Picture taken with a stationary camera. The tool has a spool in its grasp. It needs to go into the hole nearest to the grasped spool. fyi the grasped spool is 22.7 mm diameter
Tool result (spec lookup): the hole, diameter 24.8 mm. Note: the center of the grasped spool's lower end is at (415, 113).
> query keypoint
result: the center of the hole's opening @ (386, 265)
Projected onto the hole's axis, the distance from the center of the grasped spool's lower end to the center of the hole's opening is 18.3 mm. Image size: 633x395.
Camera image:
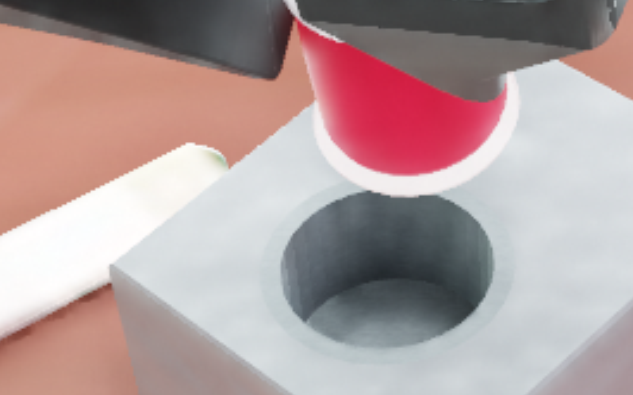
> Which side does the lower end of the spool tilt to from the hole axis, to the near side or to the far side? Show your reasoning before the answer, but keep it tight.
Lower end at (415, 113)
10 mm back along its center line: (406, 56)
If it were straight, that would be at (412, 45)
The difference has a component of 9.7 px to the near side
At about 6.42 px/mm, that's 9.7 / 6.42 = 1.5 mm
Its top leans asin(1.5 / 10) = 9° that way, so its lower end points to the far side
=> Far side
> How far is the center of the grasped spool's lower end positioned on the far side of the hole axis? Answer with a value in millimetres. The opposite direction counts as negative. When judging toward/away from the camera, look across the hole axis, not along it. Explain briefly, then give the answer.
Lower end at (415, 113), hole at (386, 265)
Gap along the axis ≈ 18.3 mm
Pushed straight in, it lands at (422, 224)
Its miss has a component of 38.2 px to the far side
Scale that way ≈ 6.33 px/mm
Offset = 38.2 / 6.33 = 6.0 mm
=> +6.0
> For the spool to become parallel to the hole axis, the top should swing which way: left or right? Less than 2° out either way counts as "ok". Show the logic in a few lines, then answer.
Lower end at (415, 113)
10 mm back along its center line: (406, 56)
If it were straight, that would be at (412, 45)
The difference has a component of 6.8 px left
At about 9.46 px/mm, that's 6.8 / 9.46 = 0.7 mm
Its top leans asin(0.7 / 10) = 4° that way, so its lower end points right
=> Right
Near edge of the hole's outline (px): (391, 348)
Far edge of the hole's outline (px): (381, 188)
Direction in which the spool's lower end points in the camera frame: [0.23, 0.46, 0.85]
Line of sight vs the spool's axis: 37°
